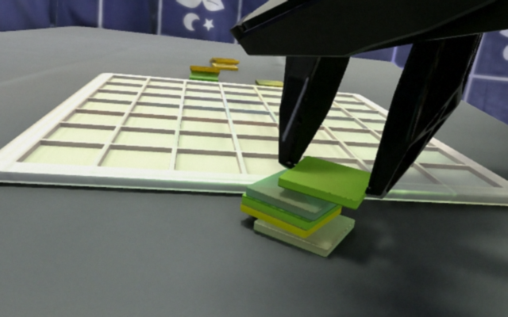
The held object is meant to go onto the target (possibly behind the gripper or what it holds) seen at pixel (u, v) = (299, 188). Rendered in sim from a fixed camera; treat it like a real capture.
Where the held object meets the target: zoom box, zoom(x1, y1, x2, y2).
zoom(170, 57, 430, 317)
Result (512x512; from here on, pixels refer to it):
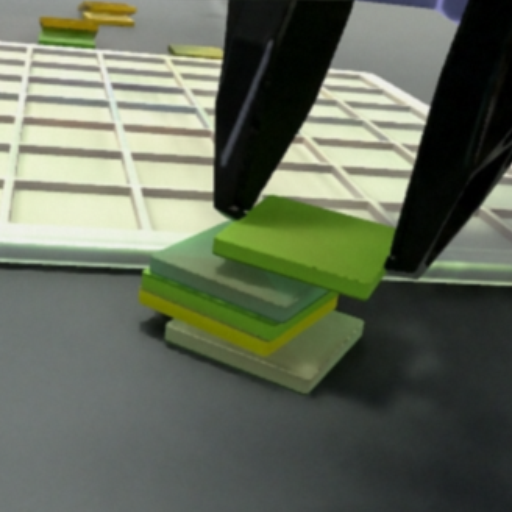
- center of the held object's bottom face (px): (311, 250)
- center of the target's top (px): (254, 257)
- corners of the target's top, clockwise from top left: (147, 254), (228, 218), (356, 260), (286, 307)
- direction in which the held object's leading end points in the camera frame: [-0.10, 0.93, 0.36]
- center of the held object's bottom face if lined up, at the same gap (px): (256, 242)
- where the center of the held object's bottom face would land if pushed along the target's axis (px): (308, 266)

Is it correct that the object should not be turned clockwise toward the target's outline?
No

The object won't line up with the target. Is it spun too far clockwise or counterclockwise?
It's spun 8.0° too far counterclockwise.

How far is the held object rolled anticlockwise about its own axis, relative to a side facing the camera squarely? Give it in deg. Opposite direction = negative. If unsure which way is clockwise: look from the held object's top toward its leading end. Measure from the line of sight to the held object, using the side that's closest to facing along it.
-14.5

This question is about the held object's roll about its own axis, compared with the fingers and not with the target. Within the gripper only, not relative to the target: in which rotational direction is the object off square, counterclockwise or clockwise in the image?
Counterclockwise

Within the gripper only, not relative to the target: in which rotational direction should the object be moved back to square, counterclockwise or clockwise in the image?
Clockwise

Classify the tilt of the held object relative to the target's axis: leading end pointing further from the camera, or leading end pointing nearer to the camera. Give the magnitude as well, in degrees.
1.8° further

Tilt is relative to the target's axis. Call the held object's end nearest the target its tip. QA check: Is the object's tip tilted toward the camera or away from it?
The tip is tilted 1.8° away from the camera.

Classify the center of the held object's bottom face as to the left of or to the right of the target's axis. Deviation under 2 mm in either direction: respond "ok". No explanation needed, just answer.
right

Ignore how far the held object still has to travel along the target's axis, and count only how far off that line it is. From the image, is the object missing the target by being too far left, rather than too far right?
No
